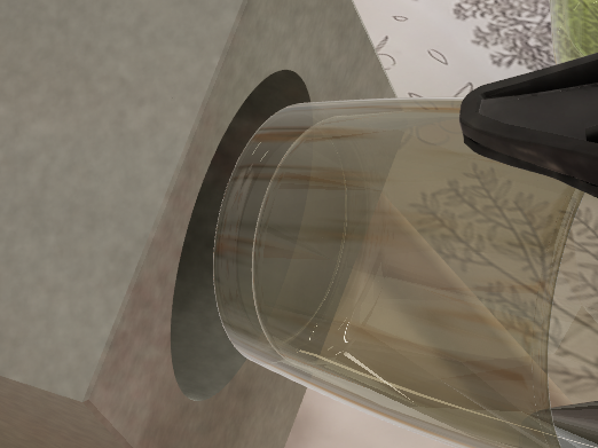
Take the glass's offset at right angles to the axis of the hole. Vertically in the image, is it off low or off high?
High

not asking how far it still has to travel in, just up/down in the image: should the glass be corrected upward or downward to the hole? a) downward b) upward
a

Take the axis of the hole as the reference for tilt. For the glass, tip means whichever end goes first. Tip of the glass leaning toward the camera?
No

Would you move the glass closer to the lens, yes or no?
Yes

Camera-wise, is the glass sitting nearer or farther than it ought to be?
farther

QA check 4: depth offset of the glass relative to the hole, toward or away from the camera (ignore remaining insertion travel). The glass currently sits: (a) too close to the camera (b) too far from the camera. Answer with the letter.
b

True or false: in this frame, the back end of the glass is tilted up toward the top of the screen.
True

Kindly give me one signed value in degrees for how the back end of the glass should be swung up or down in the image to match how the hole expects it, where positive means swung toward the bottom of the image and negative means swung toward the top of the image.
+5°

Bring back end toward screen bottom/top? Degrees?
Toward screen bottom, 5°
